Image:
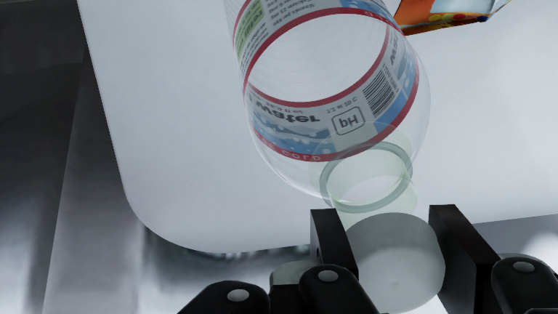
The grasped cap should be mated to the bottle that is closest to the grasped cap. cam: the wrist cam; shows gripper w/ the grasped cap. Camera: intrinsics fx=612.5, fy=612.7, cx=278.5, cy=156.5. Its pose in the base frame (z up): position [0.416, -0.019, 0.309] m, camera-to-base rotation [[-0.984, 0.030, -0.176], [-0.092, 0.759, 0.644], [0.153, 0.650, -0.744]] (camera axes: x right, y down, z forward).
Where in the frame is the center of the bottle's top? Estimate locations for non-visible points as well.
(366, 180)
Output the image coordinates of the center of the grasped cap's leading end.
(385, 251)
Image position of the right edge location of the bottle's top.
(412, 163)
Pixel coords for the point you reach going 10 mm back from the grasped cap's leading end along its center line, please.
(393, 279)
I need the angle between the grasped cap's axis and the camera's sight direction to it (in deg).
46.6 deg
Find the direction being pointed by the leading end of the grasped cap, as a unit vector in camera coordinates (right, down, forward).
[-0.05, -0.59, 0.81]
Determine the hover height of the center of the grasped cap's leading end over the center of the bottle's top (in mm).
25 mm
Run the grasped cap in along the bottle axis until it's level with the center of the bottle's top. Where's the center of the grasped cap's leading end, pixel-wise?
(362, 186)
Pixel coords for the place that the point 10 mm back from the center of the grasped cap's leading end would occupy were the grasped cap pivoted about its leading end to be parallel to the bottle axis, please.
(397, 280)
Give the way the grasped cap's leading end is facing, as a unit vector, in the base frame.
[-0.11, 0.07, -0.99]
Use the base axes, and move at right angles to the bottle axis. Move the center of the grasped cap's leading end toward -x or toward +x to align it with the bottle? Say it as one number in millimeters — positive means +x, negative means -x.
-1
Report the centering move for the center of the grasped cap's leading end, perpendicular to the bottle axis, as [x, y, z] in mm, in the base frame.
[-0.9, -2.5, 0.0]
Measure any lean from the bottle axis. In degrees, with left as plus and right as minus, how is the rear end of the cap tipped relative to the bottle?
+3.8°
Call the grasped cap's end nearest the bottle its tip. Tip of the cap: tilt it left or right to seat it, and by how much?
Left by 3.8°
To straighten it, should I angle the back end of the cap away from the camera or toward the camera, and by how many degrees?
Away from the camera, 6.5 degrees
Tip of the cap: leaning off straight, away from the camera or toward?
Away
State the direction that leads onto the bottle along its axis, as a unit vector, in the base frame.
[0.00, 0.00, -1.00]
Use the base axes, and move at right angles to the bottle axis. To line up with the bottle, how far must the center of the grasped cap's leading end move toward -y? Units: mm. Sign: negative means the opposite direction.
+2
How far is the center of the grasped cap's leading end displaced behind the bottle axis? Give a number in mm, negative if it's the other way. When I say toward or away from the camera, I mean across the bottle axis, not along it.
+2
